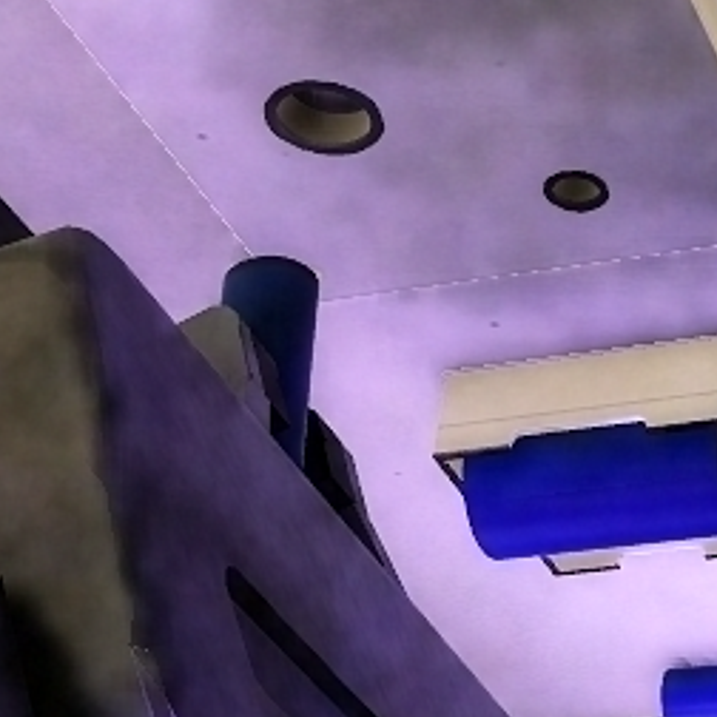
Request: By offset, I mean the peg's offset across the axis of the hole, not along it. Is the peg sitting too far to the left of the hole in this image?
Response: Yes
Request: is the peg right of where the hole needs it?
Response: no
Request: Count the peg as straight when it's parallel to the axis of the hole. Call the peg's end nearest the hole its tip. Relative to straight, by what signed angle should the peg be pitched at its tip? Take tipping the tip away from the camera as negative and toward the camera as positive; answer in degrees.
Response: +5°
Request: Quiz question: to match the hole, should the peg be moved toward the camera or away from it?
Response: Toward it
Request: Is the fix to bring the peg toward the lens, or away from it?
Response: Toward the lens, 2.1 mm.
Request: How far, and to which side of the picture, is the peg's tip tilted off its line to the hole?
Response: 6° to the left
